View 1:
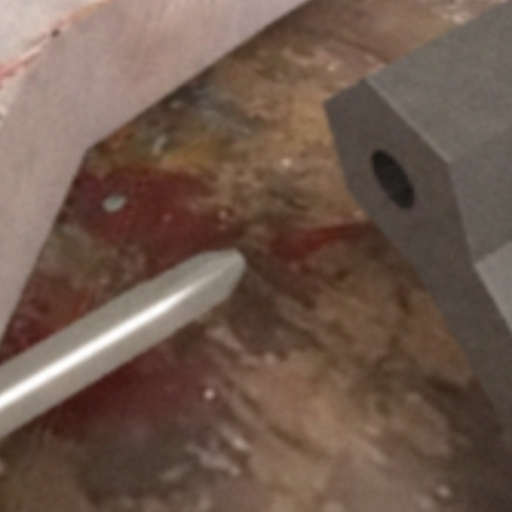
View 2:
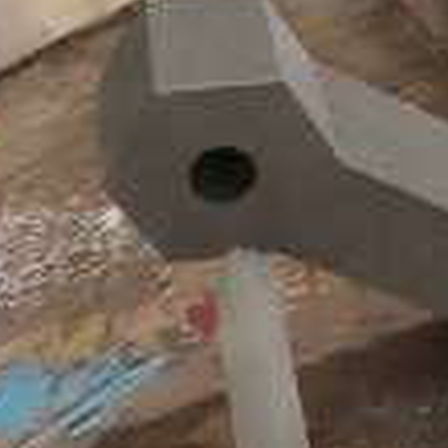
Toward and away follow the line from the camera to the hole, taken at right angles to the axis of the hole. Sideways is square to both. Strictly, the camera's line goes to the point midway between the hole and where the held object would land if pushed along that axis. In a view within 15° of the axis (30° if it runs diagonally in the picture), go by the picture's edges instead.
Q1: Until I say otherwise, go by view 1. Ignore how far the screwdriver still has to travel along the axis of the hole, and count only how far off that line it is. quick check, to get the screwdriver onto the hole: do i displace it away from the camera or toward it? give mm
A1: away from the camera, 2.4 mm
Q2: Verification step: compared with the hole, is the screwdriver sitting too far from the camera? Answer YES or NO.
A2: NO
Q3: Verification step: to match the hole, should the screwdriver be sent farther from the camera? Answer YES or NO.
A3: YES
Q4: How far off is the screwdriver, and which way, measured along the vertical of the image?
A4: 1.0 mm toward the top
